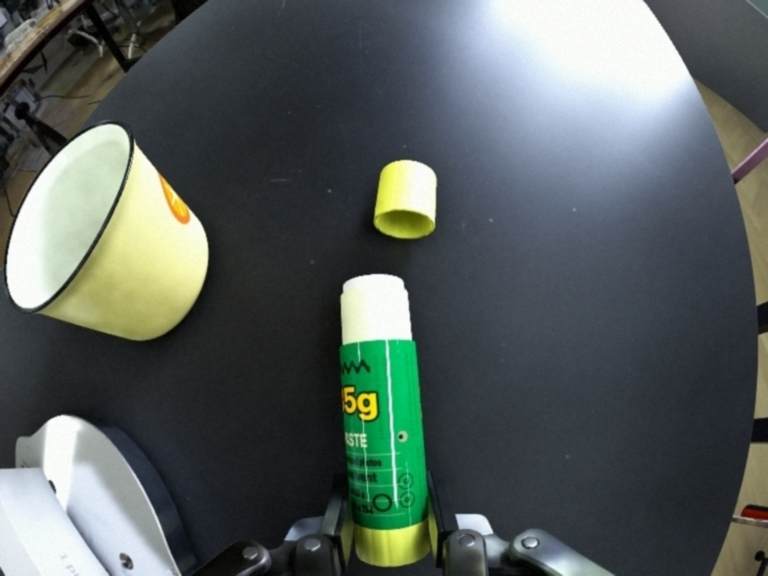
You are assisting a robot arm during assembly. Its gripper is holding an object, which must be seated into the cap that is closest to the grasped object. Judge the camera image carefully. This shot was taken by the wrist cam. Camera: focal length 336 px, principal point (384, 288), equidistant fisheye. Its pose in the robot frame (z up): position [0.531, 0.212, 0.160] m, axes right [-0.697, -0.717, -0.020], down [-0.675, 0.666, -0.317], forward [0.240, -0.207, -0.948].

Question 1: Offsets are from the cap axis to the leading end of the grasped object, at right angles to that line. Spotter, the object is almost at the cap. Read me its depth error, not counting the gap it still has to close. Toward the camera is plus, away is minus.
+15.3 mm
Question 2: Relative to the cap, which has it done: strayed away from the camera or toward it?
toward
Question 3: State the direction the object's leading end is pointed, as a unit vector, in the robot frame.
[0.77, -0.64, 0.02]
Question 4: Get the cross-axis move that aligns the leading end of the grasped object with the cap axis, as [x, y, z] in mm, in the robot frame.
[-7.6, -6.4, -15.8]
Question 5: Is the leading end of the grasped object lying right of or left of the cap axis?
left
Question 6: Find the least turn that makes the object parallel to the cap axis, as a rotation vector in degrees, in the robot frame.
[1, 1, -10]
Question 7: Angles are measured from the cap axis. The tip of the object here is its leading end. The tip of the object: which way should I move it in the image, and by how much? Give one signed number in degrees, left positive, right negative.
-10.3°
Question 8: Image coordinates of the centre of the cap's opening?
(404, 225)
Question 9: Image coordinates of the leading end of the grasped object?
(373, 284)
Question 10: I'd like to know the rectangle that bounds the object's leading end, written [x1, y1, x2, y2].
[343, 273, 403, 292]
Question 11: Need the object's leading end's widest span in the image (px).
61 px
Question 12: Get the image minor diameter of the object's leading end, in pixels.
19 px
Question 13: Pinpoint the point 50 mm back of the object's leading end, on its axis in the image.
(382, 408)
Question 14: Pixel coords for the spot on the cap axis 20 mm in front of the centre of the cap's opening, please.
(400, 262)
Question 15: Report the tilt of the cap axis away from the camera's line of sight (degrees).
61.0 degrees
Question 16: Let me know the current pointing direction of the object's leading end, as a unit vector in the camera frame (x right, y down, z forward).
[-0.07, -0.95, 0.29]
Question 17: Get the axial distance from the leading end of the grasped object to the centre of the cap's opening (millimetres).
37.3 mm
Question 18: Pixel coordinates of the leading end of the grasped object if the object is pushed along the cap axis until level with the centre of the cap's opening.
(383, 206)
